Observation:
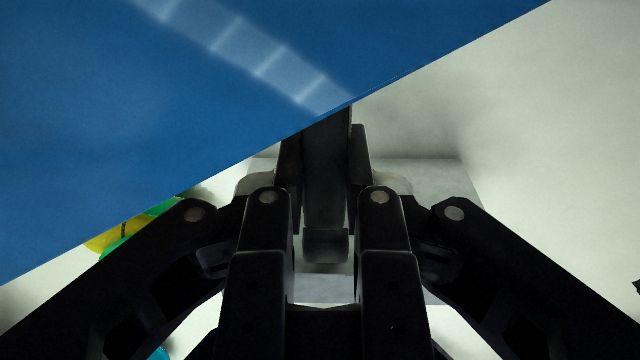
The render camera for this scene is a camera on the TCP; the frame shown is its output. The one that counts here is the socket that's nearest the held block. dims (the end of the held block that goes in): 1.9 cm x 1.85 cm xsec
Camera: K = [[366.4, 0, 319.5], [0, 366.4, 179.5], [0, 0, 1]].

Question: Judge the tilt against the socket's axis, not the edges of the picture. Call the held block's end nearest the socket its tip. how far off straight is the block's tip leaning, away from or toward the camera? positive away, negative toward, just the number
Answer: +11°
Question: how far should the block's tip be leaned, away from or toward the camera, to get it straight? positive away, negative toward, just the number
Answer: -11°
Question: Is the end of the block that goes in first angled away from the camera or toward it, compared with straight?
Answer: away
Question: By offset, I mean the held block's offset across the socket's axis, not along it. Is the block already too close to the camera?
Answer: No
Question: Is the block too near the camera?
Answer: No
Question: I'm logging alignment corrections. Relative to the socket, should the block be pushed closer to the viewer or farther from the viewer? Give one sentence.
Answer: It should be pushed closer to the viewer.
